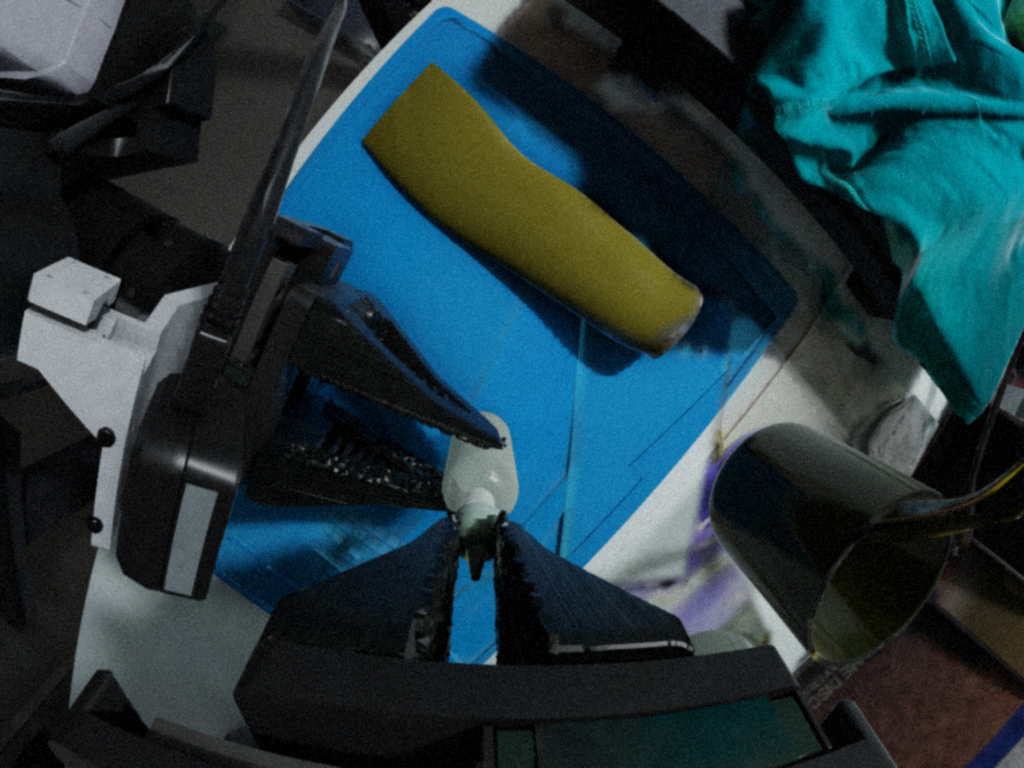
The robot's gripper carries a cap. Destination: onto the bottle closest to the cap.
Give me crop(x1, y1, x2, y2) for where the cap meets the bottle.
crop(400, 470, 550, 620)
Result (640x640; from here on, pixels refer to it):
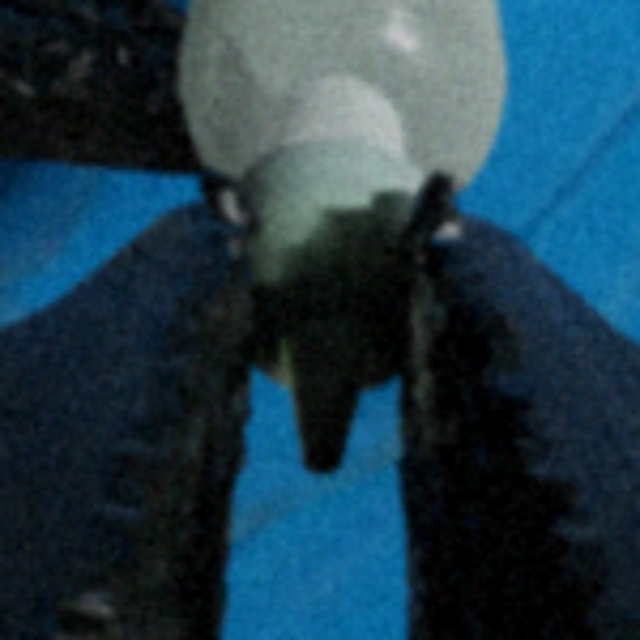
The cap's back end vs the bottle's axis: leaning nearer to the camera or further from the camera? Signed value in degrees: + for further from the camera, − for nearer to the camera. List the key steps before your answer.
Leading end at (332, 216)
20 mm back along its center line: (325, 418)
If it were straight, that would be at (327, 365)
The difference has a component of 56.6 px further from the camera
At about 13.12 px/mm, that's 56.6 / 13.12 = 4.3 mm
Its back end leans asin(4.3 / 20) = 12° that way, so its leading end points nearer to the camera
=> 12
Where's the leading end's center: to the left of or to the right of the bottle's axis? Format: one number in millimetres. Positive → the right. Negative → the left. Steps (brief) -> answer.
Leading end at (332, 216), bottle at (330, 195)
Gap along the axis ≈ 3.2 mm
Pushed straight on, it lands at (333, 195)
Its miss has a component of 3.1 px to the right
Scale that way ≈ 13.86 px/mm
Offset = 3.1 / 13.86 = 0.2 mm
=> 0.2
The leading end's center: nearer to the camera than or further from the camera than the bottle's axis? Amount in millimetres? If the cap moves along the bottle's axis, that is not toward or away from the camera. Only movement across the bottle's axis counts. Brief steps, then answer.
Leading end at (332, 216), bottle at (330, 195)
Gap along the axis ≈ 3.2 mm
Pushed straight on, it lands at (333, 195)
Its miss has a component of 0.3 px nearer to the camera
Scale that way ≈ 12.14 px/mm
Offset = 0.3 / 12.14 = 0.0 mm
=> 0.0 mm
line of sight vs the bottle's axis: 28°
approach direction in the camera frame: [-0.05, -0.20, 0.98]
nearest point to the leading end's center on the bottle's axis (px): (329, 216)
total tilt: 12°
